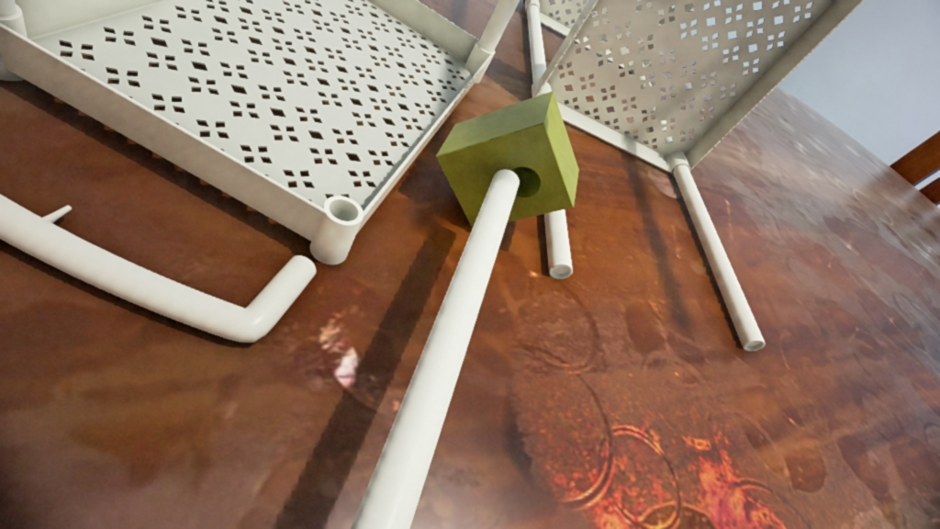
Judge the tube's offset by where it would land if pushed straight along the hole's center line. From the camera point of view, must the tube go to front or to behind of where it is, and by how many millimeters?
To behind, 2.3 mm
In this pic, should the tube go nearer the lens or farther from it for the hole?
Farther
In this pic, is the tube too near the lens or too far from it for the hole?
Too near
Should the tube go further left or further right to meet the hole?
right
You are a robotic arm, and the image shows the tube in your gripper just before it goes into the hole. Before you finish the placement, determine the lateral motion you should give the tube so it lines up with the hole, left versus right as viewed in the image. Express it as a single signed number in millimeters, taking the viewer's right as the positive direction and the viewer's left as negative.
+9.9 mm
